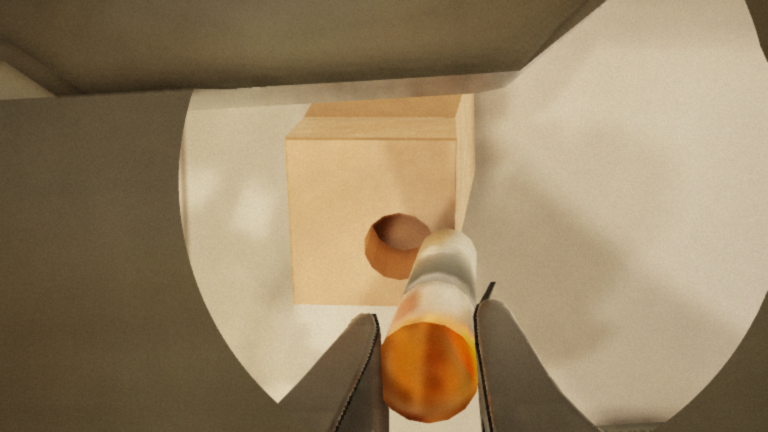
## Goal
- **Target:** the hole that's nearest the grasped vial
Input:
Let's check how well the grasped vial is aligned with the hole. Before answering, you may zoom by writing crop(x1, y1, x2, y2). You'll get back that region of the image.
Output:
crop(290, 120, 570, 400)
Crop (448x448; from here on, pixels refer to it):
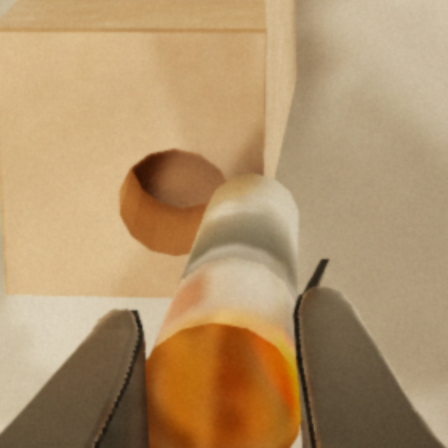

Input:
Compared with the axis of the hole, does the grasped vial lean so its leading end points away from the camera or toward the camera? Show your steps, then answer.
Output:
If it were straight, the grasped vial would be seen about 21° from end-on
It's seen about 13° from end-on
Its rear end leans 21 - 13 = 8° toward the camera, so its leading end points away from the camera
Final answer: Away

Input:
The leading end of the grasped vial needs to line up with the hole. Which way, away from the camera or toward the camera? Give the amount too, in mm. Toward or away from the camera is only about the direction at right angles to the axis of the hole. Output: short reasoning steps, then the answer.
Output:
Leading end at [252, 217], hole at [175, 203]
Gap along the axis ≈ 1.1 mm
Pushed straight in, it lands at [252, 215]
Its miss has a component of 6.3 px away from the camera
Scale that way ≈ 5.93 px/mm
Offset = 6.3 / 5.93 = 1.1 mm
Final answer: 1.1 mm toward

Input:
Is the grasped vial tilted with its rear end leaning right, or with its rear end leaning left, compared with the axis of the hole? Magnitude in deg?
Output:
3° left
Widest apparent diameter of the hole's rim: 114 px
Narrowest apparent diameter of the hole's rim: 105 px
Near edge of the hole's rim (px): [178, 148]
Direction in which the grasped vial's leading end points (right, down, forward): [0.12, -0.17, 0.98]
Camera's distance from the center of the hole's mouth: 19.2 cm
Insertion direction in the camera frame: [0.08, -0.31, 0.95]
